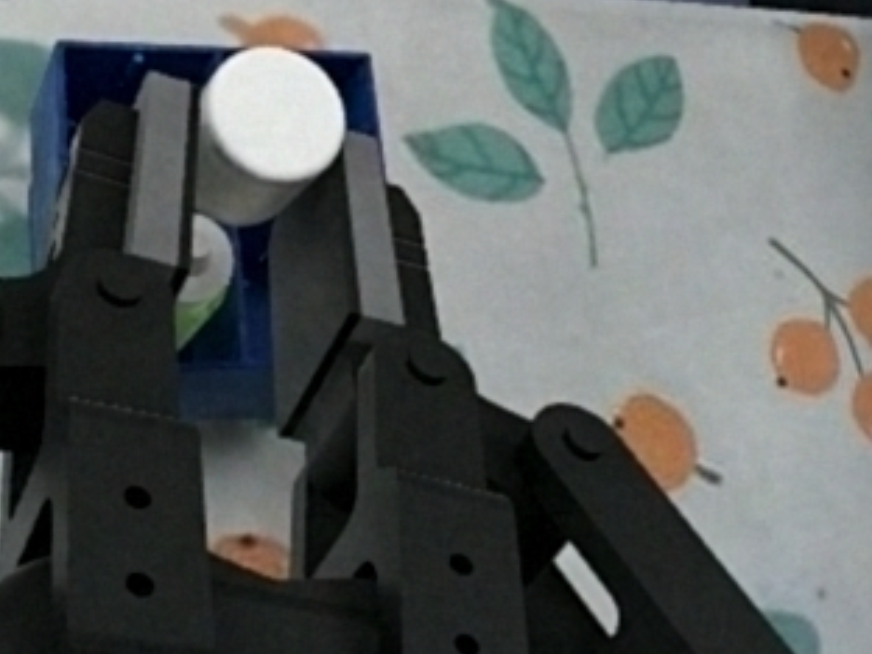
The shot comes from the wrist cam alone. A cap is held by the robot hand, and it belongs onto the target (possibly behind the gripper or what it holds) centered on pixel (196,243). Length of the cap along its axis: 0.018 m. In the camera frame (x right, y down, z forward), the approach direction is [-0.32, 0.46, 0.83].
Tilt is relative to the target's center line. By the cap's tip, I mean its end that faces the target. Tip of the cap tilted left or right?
Left

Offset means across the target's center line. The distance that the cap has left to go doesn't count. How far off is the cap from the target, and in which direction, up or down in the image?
1 mm down

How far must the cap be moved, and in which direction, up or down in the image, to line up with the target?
1 mm up
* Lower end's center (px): (233, 161)
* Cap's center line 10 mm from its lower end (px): (257, 135)
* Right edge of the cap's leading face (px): (297, 171)
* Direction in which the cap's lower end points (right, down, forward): [-0.36, 0.42, 0.83]
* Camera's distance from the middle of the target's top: 22.9 cm
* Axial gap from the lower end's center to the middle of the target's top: 3.6 cm
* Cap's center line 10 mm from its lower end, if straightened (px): (254, 132)
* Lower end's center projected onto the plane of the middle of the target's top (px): (172, 249)
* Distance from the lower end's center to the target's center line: 0.4 cm
